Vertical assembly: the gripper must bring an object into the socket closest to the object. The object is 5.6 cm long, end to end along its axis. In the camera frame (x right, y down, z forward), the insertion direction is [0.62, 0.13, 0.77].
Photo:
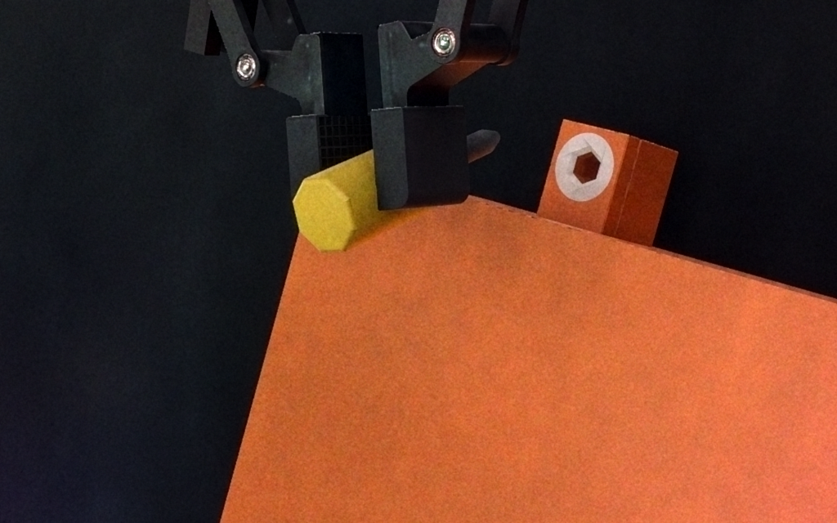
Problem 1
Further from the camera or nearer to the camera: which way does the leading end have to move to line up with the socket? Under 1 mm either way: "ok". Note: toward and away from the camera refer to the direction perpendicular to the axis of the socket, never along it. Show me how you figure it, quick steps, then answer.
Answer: Leading end at (496, 136), socket at (584, 166)
Gap along the axis ≈ 30.6 mm
Pushed straight in, it lands at (578, 162)
Its miss has a component of 6.7 px further from the camera
Scale that way ≈ 3.8 px/mm
Offset = 6.7 / 3.8 = 1.8 mm
So: Nearer
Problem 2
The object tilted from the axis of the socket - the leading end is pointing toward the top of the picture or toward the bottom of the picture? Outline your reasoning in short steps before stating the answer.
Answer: Leading end at (496, 136)
50 mm back along its center line: (342, 207)
If it were straight, that would be at (335, 86)
The difference has a component of 113.7 px toward the bottom of the picture
At about 5.49 px/mm, that's 113.7 / 5.49 = 20.7 mm
Its rear end leans asin(20.7 / 50) = 24° that way, so its leading end points toward the top of the picture
So: Up
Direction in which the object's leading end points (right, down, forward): [0.59, -0.31, 0.74]
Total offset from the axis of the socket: 1.9 mm
